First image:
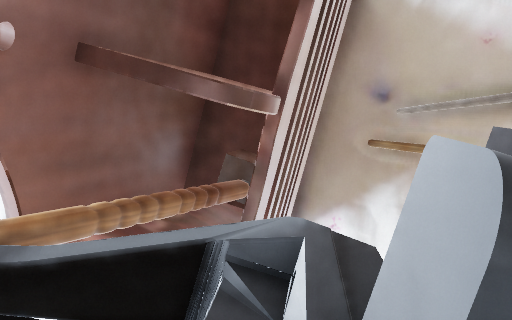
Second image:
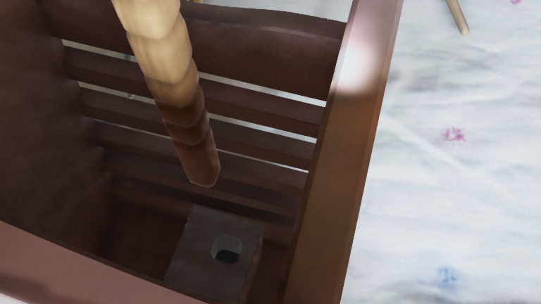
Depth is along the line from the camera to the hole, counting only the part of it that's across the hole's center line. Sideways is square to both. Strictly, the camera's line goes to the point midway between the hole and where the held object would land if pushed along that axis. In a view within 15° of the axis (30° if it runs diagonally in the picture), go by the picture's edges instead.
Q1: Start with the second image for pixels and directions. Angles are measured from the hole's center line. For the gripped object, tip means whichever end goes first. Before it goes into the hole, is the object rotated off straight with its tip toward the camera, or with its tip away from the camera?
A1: It's rotated with its tip away from the camera.
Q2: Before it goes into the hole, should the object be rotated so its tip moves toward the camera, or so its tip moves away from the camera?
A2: It should be rotated so its tip moves toward the camera.
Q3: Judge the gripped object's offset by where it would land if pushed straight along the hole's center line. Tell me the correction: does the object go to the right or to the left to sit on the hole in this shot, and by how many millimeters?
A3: To the right, 4.2 millimeters
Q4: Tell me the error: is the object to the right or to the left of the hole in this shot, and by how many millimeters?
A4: To the left, 4.2 millimeters
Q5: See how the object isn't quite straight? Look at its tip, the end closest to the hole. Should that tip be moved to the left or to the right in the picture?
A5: Left
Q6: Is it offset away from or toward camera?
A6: Away
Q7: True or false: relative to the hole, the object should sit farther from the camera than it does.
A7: False
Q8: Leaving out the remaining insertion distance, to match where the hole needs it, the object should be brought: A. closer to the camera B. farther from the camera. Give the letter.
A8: A
